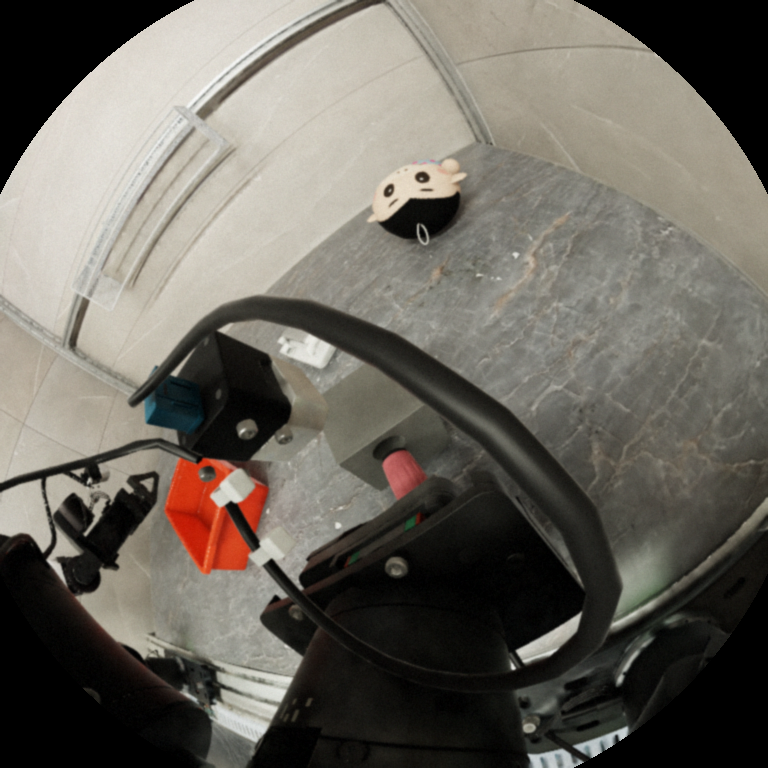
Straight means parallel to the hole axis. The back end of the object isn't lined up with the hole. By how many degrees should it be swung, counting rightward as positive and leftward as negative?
+2°
